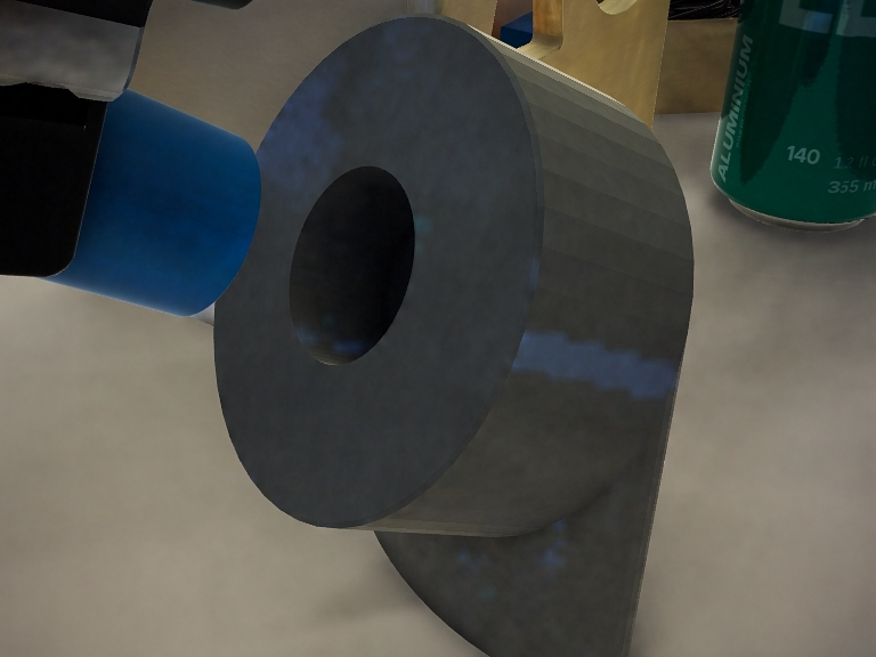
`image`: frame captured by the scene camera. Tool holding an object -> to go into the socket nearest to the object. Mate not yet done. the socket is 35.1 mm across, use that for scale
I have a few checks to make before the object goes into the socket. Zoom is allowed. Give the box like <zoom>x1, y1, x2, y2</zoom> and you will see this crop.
<zoom>0, 50, 530, 580</zoom>
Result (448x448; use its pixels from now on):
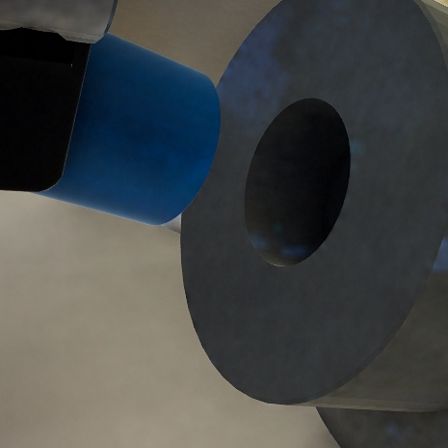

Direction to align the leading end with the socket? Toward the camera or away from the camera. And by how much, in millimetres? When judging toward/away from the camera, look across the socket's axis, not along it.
Away, 1.5 mm

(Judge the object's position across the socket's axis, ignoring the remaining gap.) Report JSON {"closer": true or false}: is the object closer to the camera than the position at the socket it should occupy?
{"closer": true}

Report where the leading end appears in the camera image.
(173, 148)

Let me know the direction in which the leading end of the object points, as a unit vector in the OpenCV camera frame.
[0.70, 0.23, 0.68]

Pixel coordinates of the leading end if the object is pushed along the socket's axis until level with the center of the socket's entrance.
(298, 181)

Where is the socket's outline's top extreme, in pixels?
(315, 98)

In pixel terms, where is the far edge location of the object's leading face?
(137, 138)

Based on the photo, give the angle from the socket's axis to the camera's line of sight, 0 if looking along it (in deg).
55°

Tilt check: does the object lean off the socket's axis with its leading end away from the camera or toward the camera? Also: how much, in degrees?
Away, 1°

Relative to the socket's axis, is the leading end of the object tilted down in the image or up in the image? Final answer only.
Down

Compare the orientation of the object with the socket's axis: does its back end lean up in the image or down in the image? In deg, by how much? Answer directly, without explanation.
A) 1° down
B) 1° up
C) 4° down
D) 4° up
D

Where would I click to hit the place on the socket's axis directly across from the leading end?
(169, 148)

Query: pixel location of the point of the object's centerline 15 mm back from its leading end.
(98, 122)

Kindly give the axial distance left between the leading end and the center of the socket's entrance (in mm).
28.8 mm

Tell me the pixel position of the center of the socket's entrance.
(293, 181)
